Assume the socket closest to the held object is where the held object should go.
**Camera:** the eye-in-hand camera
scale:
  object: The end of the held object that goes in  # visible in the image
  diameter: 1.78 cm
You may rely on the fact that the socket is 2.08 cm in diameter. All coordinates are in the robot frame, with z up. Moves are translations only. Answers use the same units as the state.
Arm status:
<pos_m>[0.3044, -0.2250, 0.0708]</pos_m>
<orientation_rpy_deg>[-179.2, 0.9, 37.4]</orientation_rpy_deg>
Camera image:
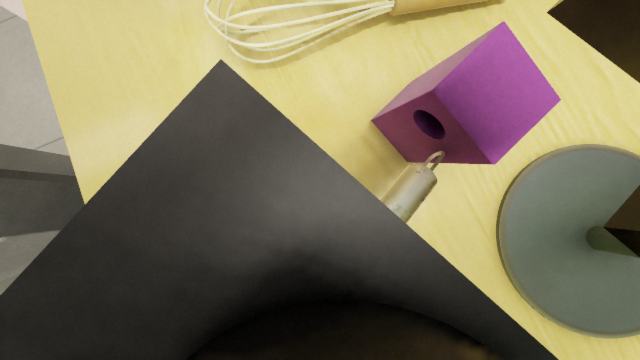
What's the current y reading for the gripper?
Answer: -0.2250 m
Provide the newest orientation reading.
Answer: [-179.2, 0.9, 37.4]
